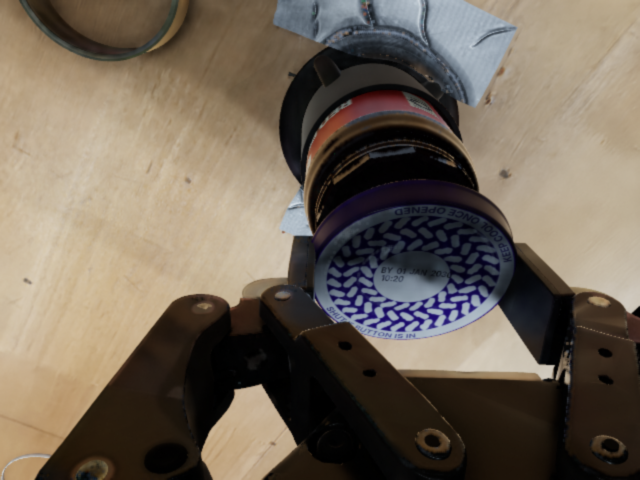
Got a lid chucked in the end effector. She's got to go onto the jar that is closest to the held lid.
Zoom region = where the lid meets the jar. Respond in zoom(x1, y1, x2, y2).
zoom(260, 70, 550, 360)
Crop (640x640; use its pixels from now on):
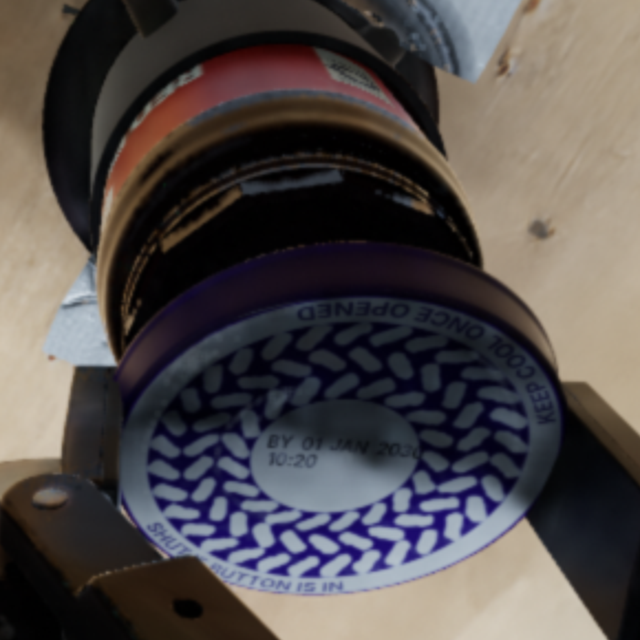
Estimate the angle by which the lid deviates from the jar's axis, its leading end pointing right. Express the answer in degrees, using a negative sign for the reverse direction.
+5
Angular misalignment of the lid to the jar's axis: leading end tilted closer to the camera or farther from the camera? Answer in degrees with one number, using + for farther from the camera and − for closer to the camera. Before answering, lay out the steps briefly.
If it were straight, the lid would be seen about 31° from end-on
It's seen about 47° from end-on
Its rear end leans 47 - 31 = 16° farther from the camera, so its leading end points closer to the camera
So: -16
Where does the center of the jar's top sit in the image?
[307, 356]
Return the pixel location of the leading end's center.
[327, 417]
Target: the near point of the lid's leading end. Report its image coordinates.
[272, 249]
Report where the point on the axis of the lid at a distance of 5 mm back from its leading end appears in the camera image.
[331, 442]
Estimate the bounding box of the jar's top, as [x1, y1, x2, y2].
[128, 183, 487, 505]
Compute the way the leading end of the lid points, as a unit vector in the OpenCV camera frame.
[0.01, -0.69, 0.72]
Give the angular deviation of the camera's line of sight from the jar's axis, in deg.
28°
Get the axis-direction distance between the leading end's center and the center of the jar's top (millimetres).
18.3 mm
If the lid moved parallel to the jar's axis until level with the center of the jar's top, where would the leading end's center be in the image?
[310, 361]
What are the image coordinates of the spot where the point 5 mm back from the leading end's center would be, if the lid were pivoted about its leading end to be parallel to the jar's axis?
[332, 434]
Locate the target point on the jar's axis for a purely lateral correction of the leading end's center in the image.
[323, 412]
